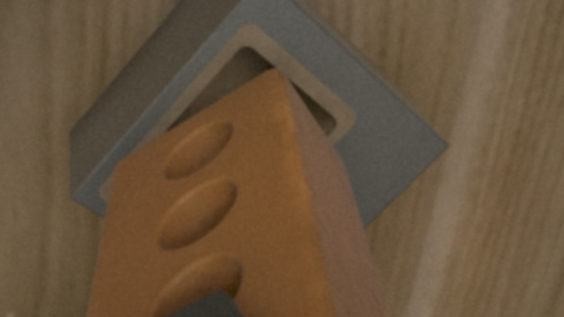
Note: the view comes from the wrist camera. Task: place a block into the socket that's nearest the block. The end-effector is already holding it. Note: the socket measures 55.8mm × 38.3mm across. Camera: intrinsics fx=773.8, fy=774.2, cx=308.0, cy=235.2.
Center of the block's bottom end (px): x=230, y=162
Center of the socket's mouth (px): x=229, y=154
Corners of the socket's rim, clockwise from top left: x=245, y=41, x=340, y=122, x=216, y=251, x=115, y=187
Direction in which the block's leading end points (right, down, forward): [-0.11, -0.57, 0.81]
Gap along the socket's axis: 5.5 mm
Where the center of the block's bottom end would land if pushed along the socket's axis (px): x=227, y=153
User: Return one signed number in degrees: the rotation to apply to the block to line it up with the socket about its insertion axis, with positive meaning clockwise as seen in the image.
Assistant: -14
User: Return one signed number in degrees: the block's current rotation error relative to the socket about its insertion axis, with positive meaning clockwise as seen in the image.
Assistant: 14
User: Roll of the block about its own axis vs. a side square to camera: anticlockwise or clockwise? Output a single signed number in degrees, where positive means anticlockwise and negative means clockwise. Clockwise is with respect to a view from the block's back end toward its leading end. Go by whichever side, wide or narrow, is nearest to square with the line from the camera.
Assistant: +31
